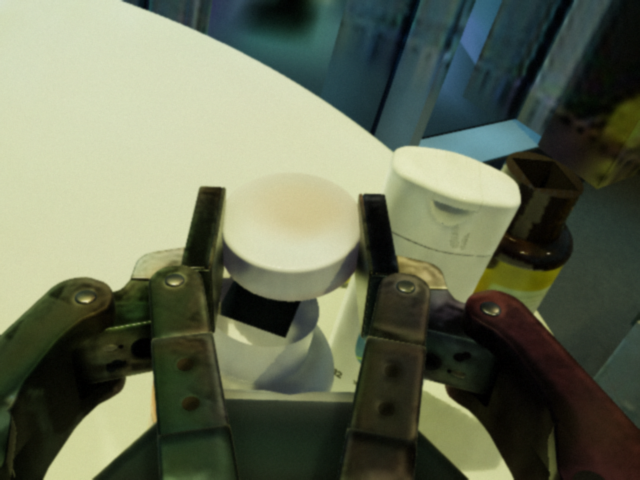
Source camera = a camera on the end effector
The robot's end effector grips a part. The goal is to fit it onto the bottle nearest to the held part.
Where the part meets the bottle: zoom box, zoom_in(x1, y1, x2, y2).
zoom_in(180, 200, 430, 450)
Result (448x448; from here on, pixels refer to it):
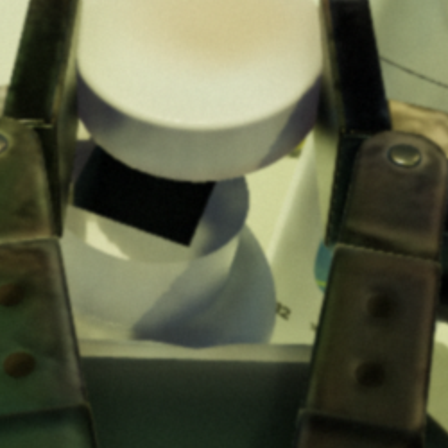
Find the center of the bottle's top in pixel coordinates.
[146, 182]
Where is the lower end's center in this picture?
[199, 86]
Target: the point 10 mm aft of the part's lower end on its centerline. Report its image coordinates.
[199, 41]
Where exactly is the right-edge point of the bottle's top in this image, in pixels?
[249, 208]
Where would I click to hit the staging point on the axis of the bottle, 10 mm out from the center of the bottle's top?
[157, 138]
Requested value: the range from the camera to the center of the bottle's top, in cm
19.8 cm
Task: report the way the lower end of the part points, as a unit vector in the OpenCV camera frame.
[-0.04, 0.70, 0.71]
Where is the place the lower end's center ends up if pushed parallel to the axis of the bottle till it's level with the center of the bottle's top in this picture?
[178, 162]
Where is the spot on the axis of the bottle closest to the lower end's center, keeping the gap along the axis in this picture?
[165, 105]
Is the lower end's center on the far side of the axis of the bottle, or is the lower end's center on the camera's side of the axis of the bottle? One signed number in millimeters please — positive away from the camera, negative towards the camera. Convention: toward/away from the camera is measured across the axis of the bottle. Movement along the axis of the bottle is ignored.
+7
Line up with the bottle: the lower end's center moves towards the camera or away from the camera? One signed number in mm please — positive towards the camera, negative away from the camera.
+7
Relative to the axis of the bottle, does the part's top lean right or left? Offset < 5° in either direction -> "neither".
Left
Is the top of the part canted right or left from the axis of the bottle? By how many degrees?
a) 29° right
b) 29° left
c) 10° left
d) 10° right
c
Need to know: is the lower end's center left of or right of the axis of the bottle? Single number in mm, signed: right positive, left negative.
+4
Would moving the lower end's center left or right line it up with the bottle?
Left
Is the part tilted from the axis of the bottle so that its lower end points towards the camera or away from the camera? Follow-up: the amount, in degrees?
Away, 8°
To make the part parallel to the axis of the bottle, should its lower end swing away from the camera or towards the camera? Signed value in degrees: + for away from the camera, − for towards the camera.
-8
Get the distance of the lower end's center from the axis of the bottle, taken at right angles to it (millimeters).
8 mm
